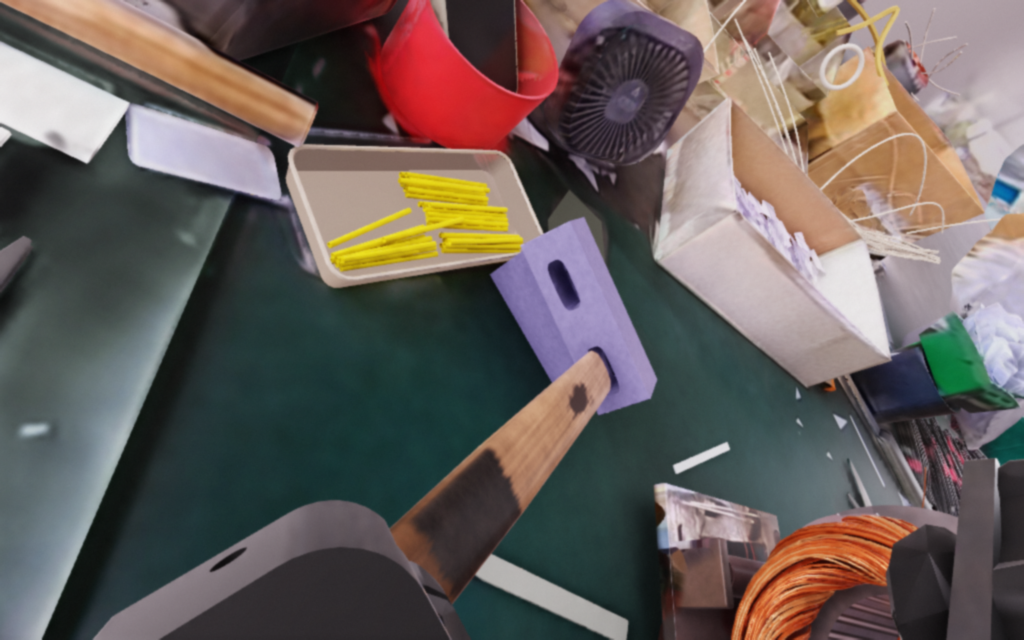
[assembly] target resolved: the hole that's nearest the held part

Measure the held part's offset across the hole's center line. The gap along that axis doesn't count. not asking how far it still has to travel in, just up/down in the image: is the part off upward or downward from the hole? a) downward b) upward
b
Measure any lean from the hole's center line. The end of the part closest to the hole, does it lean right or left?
It leans right.
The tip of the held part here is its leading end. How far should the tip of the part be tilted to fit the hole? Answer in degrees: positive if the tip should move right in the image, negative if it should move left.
-8°
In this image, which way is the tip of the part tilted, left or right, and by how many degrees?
Right, 8 degrees
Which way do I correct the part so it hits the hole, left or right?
left
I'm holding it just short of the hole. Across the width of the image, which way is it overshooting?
To the right.
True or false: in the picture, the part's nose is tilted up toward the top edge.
True
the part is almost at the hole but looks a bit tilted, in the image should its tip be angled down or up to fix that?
its tip should be angled down.
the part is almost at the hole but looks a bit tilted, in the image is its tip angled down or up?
its tip is angled up.
